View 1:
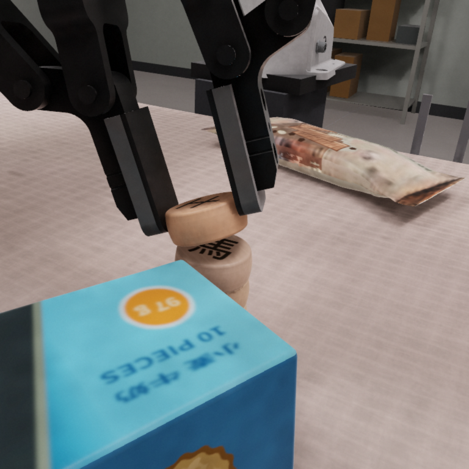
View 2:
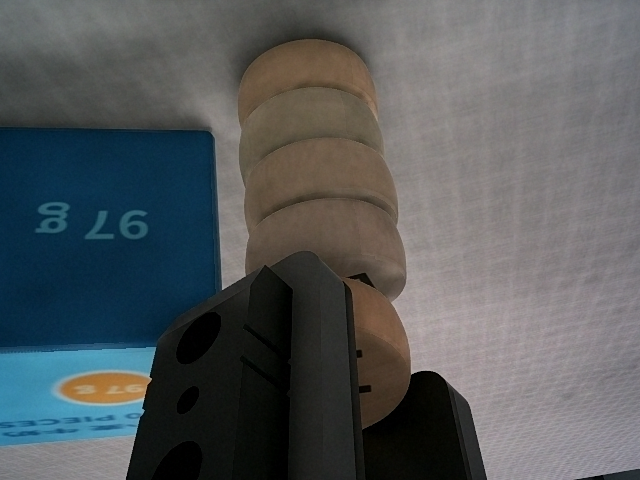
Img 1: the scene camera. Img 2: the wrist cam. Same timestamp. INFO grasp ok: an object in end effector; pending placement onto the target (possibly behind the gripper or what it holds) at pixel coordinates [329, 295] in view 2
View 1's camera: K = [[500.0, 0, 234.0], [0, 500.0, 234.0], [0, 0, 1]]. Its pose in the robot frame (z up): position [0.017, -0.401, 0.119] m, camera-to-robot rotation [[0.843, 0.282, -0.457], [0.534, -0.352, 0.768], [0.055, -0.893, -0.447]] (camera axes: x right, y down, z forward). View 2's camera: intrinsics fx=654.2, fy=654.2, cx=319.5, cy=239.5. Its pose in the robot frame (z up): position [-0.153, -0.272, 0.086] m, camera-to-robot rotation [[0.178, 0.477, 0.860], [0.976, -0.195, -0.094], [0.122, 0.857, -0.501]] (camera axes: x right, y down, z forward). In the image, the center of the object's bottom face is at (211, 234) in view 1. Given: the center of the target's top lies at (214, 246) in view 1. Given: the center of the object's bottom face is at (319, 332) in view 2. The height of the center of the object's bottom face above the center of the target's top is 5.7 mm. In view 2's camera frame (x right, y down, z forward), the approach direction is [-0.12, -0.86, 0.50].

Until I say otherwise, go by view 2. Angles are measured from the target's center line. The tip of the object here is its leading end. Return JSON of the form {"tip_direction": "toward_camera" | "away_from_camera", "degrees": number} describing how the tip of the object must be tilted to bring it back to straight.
{"tip_direction": "toward_camera", "degrees": 21}

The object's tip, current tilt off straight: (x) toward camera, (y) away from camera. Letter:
y

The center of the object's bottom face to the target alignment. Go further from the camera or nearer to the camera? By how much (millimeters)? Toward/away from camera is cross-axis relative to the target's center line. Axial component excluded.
0 mm

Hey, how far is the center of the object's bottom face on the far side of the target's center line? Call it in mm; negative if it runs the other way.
0

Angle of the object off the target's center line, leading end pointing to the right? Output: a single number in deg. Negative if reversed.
1
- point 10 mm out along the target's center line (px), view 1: (215, 218)
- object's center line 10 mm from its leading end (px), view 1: (202, 203)
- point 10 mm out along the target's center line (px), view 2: (338, 357)
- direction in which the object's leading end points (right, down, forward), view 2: [-0.07, -0.62, 0.78]
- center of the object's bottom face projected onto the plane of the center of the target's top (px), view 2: (315, 299)
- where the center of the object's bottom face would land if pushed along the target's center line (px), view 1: (210, 249)
